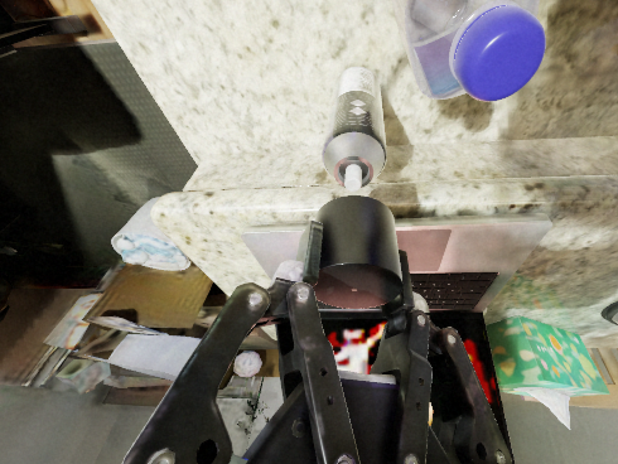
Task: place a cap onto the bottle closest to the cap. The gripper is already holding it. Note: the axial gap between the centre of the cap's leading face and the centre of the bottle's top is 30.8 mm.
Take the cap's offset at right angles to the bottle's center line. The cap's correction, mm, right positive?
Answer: -1.8 mm
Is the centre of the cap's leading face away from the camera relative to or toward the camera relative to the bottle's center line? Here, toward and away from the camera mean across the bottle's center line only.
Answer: Away
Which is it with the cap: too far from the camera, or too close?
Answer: Too far from the camera, 6.7 mm.
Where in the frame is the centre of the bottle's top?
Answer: (353, 185)
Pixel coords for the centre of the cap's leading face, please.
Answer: (354, 224)
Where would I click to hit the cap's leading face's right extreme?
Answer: (393, 225)
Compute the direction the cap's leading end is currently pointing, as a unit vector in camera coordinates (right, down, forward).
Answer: [0.02, -0.77, 0.63]
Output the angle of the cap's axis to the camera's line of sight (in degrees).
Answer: 48°
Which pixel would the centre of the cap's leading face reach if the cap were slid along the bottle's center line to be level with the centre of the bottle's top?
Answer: (355, 193)
